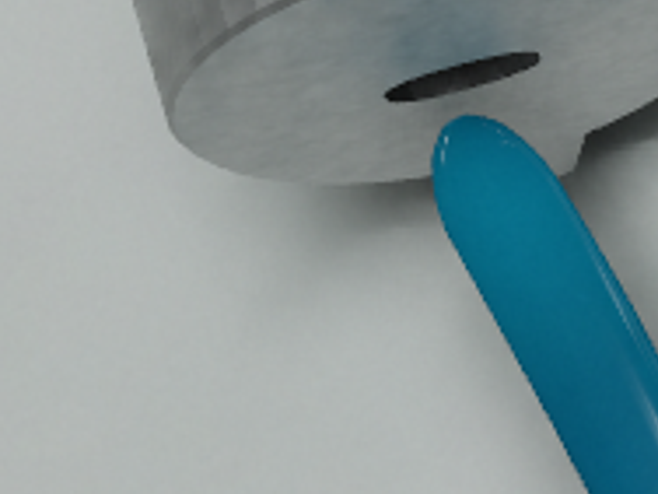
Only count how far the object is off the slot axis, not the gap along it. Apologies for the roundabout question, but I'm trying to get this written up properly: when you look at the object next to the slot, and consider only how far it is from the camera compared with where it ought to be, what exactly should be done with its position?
Move it closer to the camera
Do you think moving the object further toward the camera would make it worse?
No
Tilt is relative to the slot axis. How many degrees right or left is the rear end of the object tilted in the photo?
11.6° right.
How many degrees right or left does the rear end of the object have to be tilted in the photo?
11.6° left.
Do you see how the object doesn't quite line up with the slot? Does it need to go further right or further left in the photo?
It needs to go further right.
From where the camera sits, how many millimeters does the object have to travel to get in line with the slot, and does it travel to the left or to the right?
1.7 mm, to the right
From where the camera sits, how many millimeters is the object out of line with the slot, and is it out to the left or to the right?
1.7 mm, to the left
